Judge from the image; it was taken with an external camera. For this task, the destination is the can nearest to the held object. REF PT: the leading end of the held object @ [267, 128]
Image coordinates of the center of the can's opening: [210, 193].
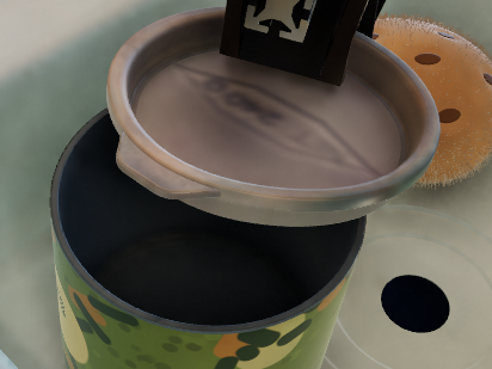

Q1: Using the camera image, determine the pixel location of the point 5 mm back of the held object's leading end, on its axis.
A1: [271, 108]
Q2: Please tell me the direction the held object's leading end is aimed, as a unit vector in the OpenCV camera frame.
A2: [-0.16, 0.78, 0.61]
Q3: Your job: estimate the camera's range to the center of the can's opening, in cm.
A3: 18.8 cm
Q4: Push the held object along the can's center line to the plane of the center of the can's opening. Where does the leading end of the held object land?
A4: [261, 162]
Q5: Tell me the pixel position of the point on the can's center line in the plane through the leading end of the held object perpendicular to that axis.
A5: [214, 160]
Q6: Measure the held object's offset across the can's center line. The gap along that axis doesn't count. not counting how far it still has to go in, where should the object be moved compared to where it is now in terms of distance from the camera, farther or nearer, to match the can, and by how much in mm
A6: nearer, 10 mm
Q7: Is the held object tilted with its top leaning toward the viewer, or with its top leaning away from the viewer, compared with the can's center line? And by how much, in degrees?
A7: 11° away
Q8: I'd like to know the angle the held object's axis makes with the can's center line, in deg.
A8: 11
